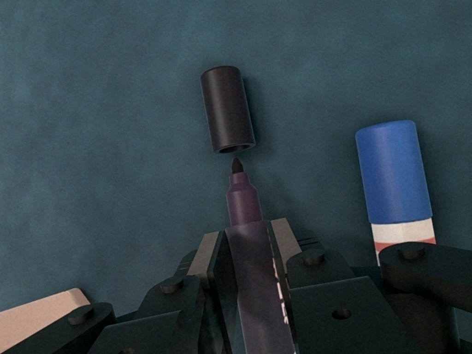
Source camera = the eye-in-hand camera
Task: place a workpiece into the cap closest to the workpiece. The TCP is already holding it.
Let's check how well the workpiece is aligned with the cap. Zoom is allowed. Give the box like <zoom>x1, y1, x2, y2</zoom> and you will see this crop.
<zoom>180, 120, 310, 250</zoom>
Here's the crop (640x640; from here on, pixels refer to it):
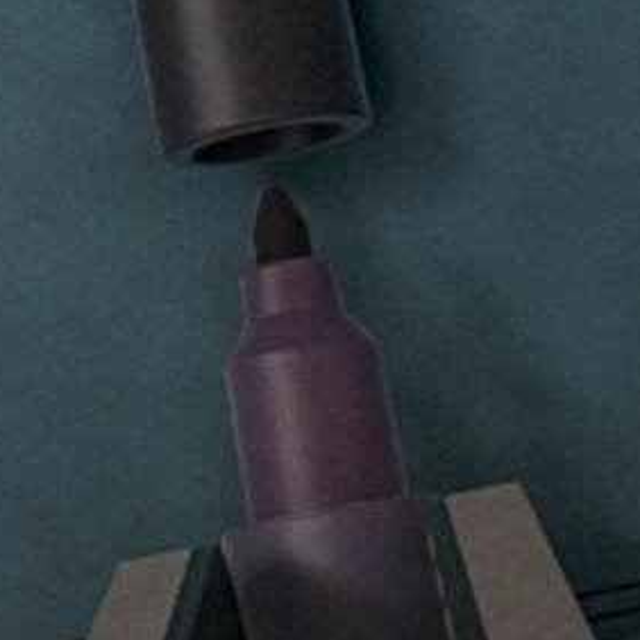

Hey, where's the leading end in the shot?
(271, 187)

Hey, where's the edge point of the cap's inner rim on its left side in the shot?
(191, 158)

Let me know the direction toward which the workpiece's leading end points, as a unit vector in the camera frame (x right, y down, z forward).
[-0.17, -0.97, 0.19]

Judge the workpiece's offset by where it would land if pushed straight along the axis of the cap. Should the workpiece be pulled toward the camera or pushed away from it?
pushed

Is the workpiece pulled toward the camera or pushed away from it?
pulled

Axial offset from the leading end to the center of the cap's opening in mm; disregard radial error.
4.9 mm

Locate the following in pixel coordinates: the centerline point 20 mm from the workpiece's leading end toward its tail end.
(317, 441)

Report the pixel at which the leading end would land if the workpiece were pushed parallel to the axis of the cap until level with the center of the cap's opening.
(259, 126)

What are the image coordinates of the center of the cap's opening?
(266, 143)

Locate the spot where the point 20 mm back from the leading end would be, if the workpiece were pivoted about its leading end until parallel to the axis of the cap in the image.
(320, 442)

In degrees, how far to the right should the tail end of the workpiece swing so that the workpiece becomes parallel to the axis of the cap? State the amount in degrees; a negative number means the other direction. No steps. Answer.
+0.5

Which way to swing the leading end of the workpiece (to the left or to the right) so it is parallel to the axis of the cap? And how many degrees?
left, 0.5 degrees
